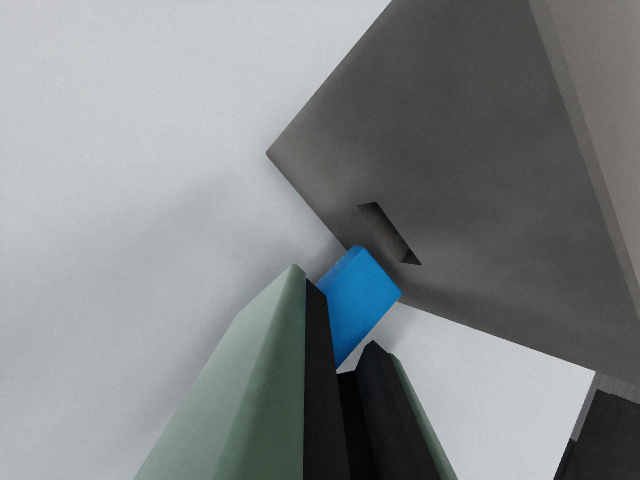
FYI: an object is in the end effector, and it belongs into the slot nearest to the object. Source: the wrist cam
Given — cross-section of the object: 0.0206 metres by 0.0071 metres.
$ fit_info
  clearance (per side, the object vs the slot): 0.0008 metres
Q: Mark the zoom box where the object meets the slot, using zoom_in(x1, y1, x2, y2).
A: zoom_in(240, 110, 450, 320)
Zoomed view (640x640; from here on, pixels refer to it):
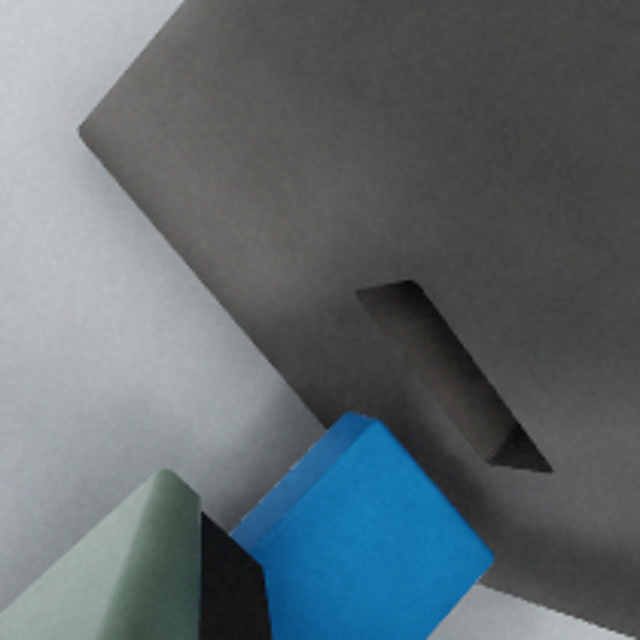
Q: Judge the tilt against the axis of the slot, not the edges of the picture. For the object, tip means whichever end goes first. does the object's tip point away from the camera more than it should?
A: no
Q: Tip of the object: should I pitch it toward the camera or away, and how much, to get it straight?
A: Away, 6.7°
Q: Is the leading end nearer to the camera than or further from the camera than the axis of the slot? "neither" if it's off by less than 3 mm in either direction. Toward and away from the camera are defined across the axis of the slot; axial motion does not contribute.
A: Further
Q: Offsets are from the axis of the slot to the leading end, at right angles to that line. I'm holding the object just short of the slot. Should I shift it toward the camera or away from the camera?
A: I should shift it toward the camera.
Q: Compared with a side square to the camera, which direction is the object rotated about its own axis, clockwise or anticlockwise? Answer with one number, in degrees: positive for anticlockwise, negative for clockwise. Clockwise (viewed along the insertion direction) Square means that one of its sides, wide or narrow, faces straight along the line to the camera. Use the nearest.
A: -31.4
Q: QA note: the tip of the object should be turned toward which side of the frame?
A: Left
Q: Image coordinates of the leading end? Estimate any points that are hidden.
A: x=423, y=483
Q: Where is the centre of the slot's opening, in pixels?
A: x=453, y=382
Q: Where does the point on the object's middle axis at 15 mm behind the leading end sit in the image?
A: x=323, y=592
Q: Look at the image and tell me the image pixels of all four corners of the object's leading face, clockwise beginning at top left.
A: x=346, y=408, x=380, y=416, x=500, y=558, x=459, y=539
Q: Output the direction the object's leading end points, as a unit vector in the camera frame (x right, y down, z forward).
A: [0.69, -0.70, 0.17]
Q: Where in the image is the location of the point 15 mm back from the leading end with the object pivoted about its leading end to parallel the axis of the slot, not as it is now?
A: x=332, y=597
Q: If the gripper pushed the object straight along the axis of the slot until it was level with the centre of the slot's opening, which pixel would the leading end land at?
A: x=443, y=457
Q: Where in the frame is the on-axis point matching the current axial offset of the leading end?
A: x=430, y=411
